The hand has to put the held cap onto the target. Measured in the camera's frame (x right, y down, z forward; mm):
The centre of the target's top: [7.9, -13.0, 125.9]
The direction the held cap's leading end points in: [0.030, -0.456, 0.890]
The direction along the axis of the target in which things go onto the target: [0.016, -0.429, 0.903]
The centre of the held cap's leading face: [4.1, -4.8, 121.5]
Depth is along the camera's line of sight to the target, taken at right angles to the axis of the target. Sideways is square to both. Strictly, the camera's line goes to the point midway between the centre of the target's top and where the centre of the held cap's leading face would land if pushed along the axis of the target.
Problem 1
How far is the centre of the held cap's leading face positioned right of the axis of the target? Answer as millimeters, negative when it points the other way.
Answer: -4
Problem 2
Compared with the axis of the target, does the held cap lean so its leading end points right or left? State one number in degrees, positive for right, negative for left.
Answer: 0.9
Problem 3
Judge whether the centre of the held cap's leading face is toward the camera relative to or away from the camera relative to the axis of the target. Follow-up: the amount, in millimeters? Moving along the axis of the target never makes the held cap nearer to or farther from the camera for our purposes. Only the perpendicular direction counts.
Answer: Away, 5 mm
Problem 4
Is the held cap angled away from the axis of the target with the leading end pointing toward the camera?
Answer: Yes
